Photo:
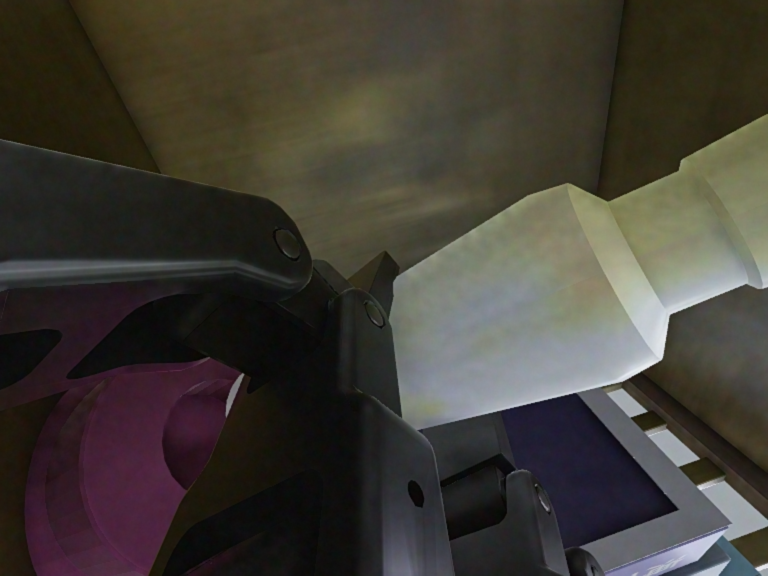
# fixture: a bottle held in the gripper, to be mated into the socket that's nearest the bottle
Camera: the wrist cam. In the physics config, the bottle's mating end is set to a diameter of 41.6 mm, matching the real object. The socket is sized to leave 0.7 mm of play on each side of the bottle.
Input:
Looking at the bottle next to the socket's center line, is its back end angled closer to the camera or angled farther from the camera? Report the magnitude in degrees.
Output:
closer, 9.9°
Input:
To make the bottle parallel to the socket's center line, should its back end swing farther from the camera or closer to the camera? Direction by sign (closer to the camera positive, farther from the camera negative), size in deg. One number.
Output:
-9.9
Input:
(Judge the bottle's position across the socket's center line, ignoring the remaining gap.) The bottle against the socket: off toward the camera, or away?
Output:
away
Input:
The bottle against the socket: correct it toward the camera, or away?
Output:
toward the camera
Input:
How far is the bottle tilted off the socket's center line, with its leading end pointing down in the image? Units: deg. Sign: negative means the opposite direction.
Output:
-1.9
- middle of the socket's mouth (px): (224, 433)
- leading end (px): (276, 409)
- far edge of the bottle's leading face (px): (314, 391)
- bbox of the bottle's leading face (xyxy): [225, 361, 317, 463]
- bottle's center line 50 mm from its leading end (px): (352, 378)
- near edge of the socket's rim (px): (164, 462)
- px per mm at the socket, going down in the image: 2.7
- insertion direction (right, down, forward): [-0.77, 0.46, 0.44]
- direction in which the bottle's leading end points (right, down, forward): [-0.69, 0.42, 0.59]
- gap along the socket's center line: 6.3 mm
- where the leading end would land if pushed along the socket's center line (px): (266, 413)
